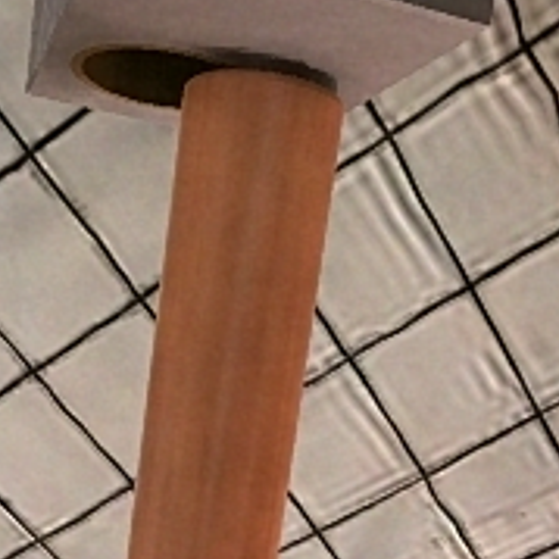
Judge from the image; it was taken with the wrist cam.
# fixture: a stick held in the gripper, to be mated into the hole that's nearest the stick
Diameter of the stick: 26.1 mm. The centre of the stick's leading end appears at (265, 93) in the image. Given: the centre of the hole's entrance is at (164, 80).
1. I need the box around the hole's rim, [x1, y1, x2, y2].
[81, 48, 246, 108]
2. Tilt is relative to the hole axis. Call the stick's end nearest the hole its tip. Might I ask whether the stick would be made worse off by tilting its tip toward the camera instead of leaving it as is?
Yes
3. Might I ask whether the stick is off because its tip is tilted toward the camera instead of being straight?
Yes
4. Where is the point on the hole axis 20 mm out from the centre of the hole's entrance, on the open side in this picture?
(149, 204)
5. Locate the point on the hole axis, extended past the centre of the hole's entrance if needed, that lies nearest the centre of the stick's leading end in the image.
(162, 90)
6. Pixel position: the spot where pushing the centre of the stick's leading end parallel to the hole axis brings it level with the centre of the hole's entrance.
(266, 83)
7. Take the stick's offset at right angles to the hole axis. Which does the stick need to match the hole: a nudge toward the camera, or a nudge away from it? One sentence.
It needs a nudge away from the camera.
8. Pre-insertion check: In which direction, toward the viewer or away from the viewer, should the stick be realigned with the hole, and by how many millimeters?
Away from the viewer, 5.9 mm
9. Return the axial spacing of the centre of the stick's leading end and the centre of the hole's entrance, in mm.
1.5 mm
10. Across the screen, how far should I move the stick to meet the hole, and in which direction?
16.7 mm to the left
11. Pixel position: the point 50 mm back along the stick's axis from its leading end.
(223, 403)
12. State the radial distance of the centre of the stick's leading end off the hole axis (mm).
17.7 mm
